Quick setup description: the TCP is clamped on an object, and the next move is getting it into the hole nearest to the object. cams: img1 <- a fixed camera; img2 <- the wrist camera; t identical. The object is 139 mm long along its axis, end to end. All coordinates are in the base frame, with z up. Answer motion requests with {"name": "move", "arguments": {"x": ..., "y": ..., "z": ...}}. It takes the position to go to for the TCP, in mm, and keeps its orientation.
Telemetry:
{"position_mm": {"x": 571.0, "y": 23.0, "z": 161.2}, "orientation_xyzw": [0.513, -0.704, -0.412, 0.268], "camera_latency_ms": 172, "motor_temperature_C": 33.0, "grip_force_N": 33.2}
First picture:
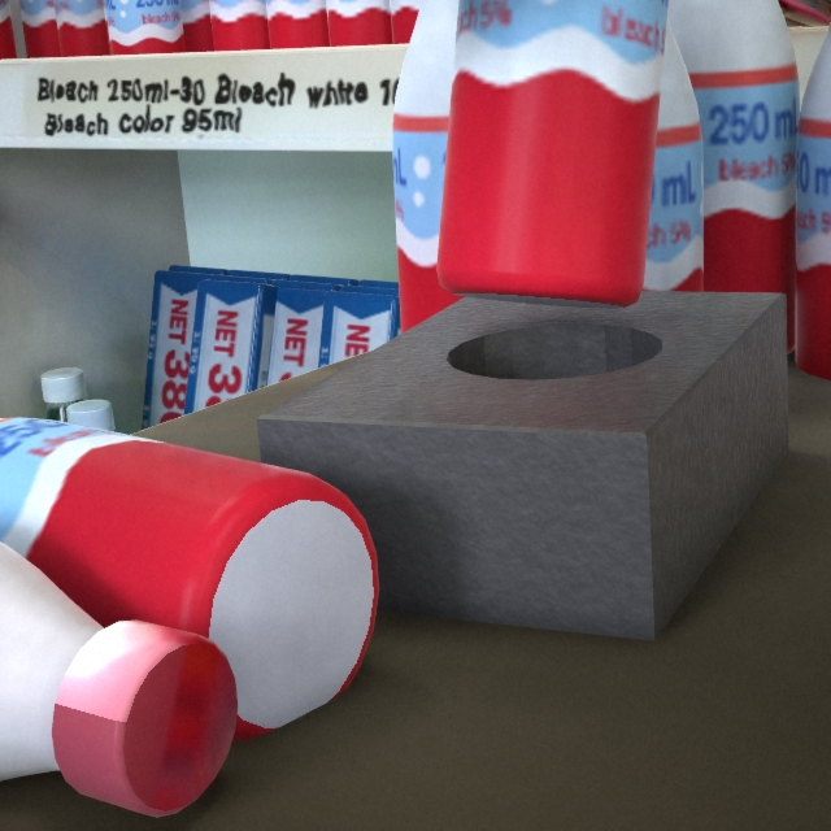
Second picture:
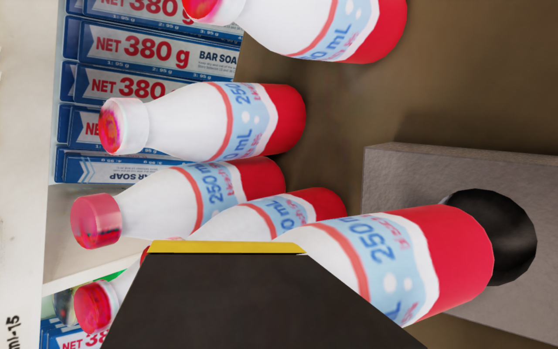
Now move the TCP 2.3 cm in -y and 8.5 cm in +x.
{"name": "move", "arguments": {"x": 656.0, "y": 0.0, "z": 161.2}}

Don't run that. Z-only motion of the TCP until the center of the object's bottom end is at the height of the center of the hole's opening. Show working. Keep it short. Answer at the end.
Now at {"x": 571.0, "y": 23.0, "z": 161.2}
Move by {"x": 0.0, "y": 0.0, "z": -8.3}
x: 571.0 + 0.0 = 571.0
y: 23.0 + 0.0 = 23.0
z: 161.2 - 8.3 = 152.9
Answer: {"name": "move", "arguments": {"x": 571.0, "y": 23.0, "z": 152.9}}
